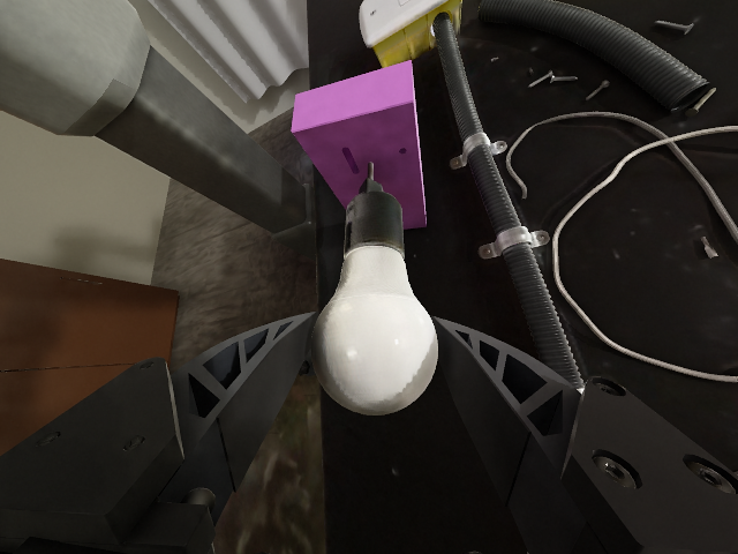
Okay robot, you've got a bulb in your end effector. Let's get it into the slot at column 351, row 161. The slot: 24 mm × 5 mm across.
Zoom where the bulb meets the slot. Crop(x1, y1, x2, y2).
crop(220, 70, 460, 310)
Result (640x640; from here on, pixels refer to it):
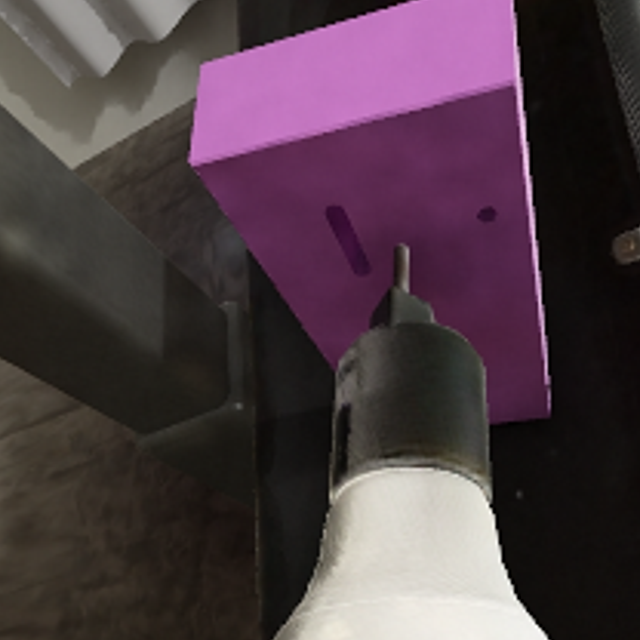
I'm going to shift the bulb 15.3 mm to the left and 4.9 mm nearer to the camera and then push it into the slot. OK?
Not yet. Tilt the bulb's rear end 8.4 degrees further from the camera, pivoting on its leading end. Then make that move, and slide it straight in.
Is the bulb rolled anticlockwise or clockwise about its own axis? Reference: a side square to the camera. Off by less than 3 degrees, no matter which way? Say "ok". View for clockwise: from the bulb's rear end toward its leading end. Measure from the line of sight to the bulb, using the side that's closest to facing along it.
anticlockwise
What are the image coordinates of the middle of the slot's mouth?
(349, 242)
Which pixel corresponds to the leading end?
(411, 280)
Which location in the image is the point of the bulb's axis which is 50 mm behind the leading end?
(411, 451)
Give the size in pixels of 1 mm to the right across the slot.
4.1
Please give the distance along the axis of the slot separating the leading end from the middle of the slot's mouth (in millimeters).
6.2 mm
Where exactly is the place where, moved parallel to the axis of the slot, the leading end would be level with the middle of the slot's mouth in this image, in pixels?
(411, 259)
